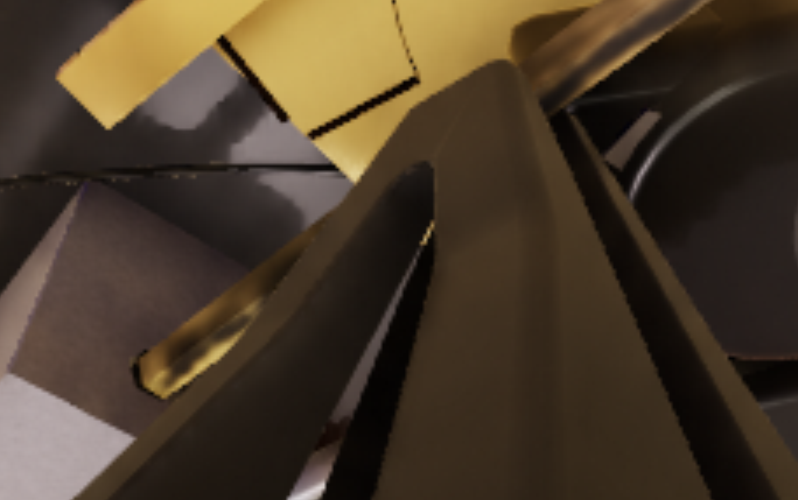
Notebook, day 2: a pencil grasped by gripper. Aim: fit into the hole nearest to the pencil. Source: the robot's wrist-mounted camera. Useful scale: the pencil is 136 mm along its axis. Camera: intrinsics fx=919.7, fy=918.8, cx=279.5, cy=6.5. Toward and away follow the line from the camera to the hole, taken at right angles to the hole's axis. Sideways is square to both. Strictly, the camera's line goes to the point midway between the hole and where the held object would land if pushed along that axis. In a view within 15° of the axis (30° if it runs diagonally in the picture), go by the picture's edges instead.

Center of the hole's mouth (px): (153, 374)
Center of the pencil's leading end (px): (158, 373)
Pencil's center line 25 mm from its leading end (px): (274, 285)
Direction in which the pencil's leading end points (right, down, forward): [-0.65, 0.62, 0.44]
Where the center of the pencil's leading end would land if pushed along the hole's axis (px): (152, 380)
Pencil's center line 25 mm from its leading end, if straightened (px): (259, 258)

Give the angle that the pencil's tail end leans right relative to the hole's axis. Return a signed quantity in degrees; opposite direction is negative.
8

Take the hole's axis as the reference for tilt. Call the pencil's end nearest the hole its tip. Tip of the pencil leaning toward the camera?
No

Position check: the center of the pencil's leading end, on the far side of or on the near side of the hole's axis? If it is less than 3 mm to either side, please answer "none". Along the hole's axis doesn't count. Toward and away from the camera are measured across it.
none

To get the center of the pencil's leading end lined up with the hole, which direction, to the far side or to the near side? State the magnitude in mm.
1.0 mm to the far side
